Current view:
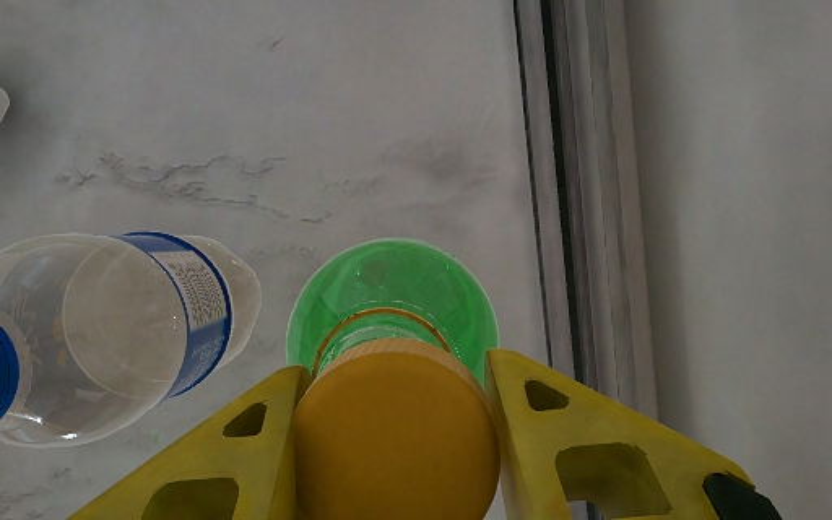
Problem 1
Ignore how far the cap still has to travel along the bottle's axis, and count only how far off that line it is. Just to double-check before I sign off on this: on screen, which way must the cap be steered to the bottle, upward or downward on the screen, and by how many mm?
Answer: Upward, 0.8 mm
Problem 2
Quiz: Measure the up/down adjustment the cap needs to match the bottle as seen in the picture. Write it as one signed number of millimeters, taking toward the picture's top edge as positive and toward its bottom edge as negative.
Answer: +0.8 mm
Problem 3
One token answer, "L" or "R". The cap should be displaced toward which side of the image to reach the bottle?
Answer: L
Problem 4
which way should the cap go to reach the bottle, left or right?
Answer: left
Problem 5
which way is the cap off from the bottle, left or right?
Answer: right
